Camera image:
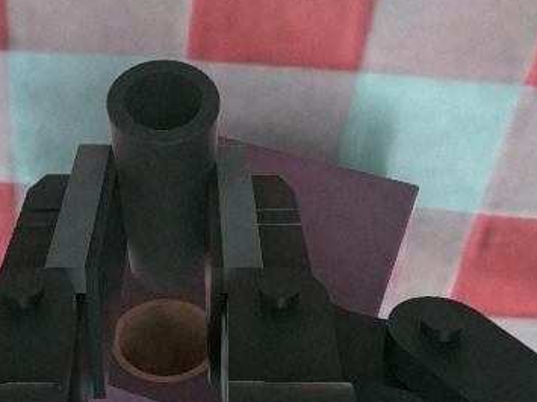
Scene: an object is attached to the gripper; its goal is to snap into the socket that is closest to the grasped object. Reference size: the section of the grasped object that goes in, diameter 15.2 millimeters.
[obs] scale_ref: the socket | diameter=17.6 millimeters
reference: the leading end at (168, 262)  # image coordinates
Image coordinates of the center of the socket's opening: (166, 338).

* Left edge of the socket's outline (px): (118, 339)
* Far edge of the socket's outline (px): (166, 304)
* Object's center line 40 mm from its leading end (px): (164, 120)
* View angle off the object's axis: 31.1 degrees
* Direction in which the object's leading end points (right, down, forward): [-0.04, 0.59, 0.81]
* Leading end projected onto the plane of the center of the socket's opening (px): (168, 314)
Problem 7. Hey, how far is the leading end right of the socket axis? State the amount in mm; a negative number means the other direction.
0.5
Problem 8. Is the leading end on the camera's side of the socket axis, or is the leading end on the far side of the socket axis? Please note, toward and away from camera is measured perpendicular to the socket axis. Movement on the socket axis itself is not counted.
Far side
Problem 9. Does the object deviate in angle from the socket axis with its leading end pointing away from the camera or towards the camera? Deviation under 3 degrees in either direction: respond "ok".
Away
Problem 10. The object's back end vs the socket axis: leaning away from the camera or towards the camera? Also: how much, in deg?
Towards, 15.3 degrees
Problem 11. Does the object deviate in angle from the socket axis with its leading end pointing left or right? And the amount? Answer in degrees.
Right, 1.0 degrees
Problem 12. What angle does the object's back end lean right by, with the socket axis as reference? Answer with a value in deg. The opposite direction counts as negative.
-1.0
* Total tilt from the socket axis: 15.3 degrees
